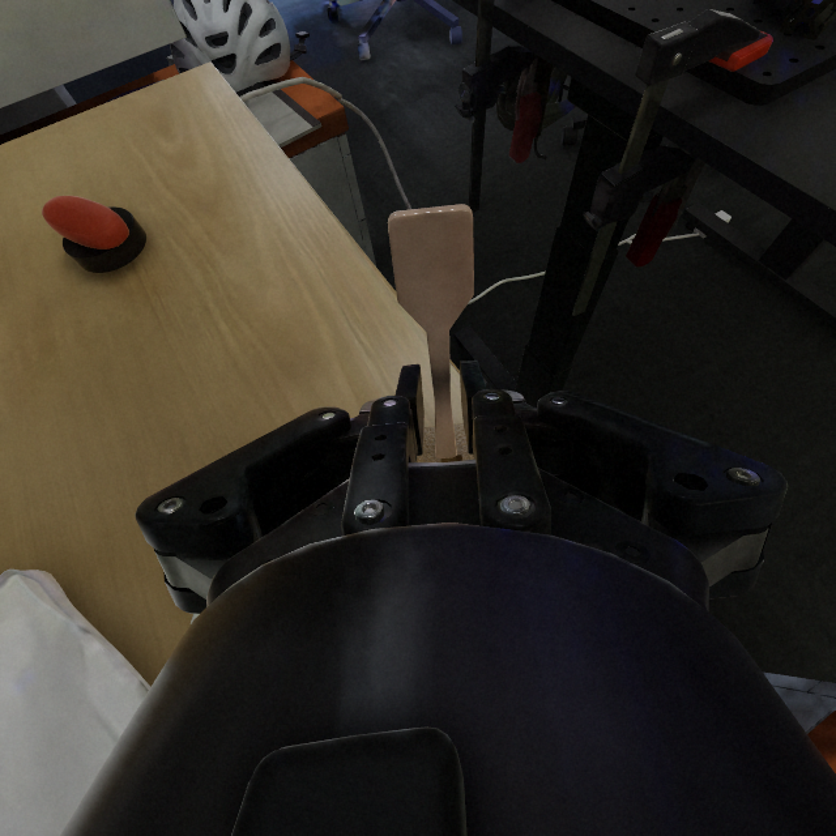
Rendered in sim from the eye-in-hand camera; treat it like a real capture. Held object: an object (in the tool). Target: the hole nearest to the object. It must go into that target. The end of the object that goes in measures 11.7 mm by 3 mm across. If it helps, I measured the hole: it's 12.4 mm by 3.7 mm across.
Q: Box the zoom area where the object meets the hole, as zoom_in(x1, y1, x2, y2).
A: zoom_in(370, 380, 510, 520)
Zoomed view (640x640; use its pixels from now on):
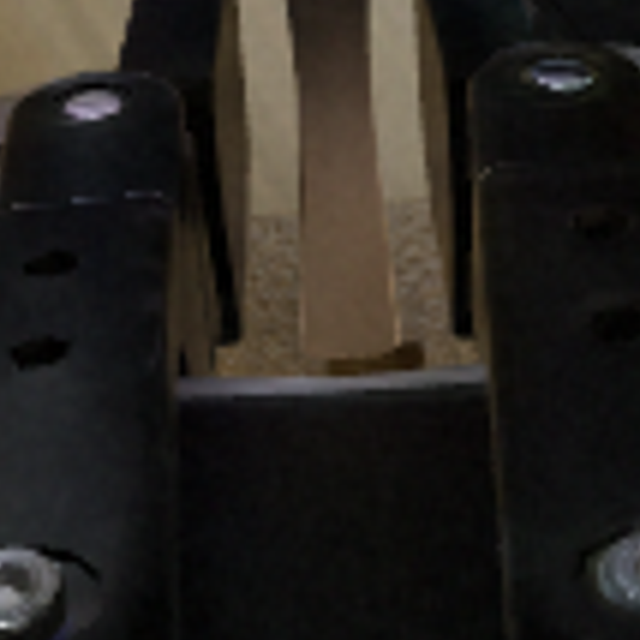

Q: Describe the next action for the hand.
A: Swing the object's upper end 4° nearer to the camera, pivoting on its lower end. Shift the object 2.8 mm to the right and 1.8 mm further from the camera. Then push it straight in.

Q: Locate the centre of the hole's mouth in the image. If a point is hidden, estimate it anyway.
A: [374, 359]

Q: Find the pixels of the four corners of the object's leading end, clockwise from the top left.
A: [305, 340], [394, 333], [397, 356], [307, 363]

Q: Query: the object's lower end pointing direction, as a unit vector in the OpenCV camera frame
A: [0.09, 0.50, 0.86]

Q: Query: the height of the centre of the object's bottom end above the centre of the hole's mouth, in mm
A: 9.1 mm

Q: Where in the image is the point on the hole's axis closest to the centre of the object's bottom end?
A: [373, 333]

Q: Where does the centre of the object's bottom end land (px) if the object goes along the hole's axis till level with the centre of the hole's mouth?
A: [353, 374]
